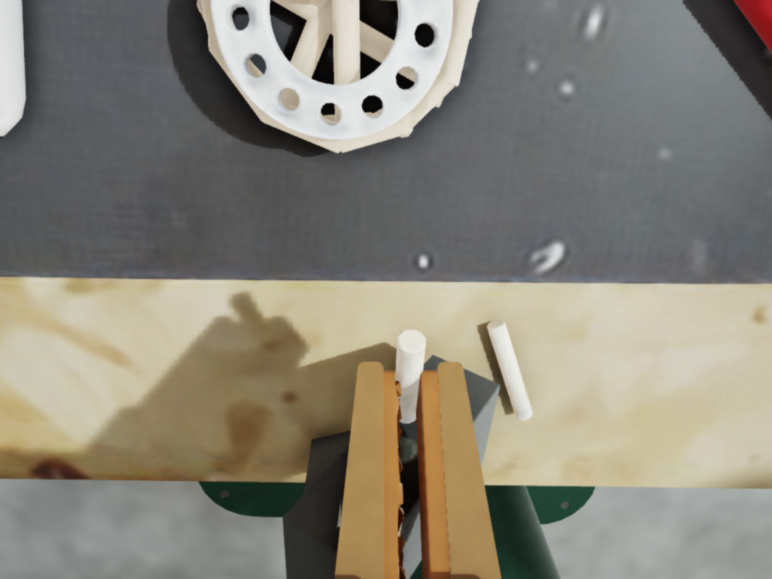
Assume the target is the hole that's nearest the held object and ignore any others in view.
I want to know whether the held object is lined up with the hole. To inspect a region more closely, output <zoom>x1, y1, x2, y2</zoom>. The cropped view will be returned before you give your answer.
<zoom>300, 260, 520, 480</zoom>
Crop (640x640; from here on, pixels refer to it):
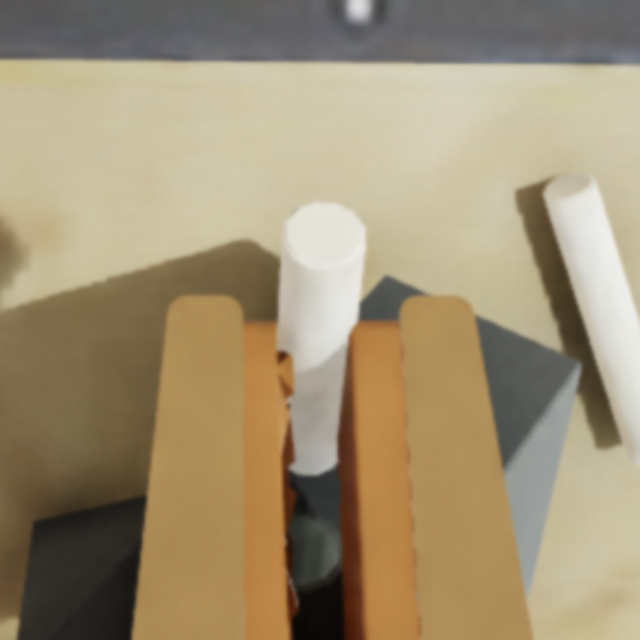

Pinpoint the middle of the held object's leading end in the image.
(308,445)

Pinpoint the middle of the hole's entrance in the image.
(293,549)

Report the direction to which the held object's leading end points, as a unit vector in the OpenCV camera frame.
[-0.01, 0.66, 0.75]

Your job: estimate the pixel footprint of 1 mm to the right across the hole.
15.0

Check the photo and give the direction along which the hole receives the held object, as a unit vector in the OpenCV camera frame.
[-0.06, 0.83, 0.55]

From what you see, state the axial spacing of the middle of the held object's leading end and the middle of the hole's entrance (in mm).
7.0

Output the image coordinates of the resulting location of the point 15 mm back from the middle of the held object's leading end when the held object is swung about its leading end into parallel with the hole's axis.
(327,270)

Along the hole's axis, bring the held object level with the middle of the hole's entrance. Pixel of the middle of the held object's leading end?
(300,518)

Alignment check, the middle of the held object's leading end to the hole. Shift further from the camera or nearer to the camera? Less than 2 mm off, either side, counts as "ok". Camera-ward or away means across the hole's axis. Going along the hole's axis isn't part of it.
nearer

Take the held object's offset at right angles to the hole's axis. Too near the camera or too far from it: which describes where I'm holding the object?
Too far from it.

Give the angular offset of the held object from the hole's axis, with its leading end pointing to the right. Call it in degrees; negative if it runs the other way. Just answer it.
1

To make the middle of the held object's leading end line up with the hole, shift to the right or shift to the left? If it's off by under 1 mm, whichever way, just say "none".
none

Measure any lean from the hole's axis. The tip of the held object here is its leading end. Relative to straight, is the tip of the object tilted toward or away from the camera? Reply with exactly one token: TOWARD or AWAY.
AWAY

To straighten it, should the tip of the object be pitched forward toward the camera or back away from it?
The tip should be pitched forward toward the camera.
